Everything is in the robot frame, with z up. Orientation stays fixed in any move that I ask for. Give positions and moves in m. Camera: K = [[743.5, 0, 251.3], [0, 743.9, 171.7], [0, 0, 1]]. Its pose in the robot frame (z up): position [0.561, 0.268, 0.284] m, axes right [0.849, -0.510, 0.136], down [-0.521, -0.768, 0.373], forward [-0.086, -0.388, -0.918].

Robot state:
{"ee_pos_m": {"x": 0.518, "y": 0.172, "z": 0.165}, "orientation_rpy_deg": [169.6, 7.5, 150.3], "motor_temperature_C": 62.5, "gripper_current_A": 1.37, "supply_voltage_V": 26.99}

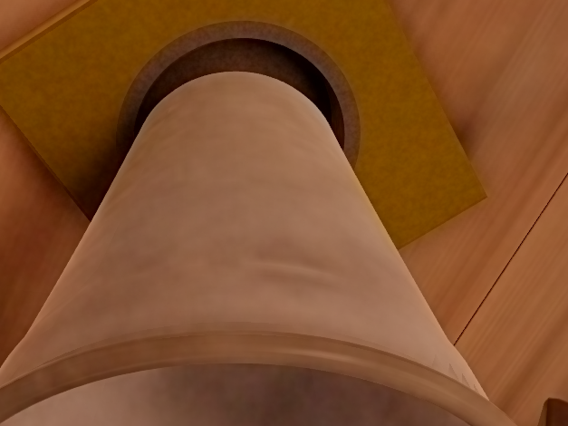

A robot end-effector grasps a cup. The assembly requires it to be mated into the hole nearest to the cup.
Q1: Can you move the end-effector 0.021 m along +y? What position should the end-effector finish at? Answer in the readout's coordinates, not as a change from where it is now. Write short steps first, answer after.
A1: Now at {"x": 0.518, "y": 0.172, "z": 0.165}
Move by {"x": 0.000, "y": 0.021, "z": 0.000}
x: 0.518 + 0.000 = 0.518
y: 0.172 + 0.021 = 0.193
z: 0.165 + 0.000 = 0.165
Final answer: {"x": 0.518, "y": 0.193, "z": 0.165}

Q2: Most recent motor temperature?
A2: 62.5 C

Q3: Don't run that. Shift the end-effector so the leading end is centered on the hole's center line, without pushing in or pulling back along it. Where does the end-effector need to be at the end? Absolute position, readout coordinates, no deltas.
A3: {"x": 0.520, "y": 0.170, "z": 0.165}
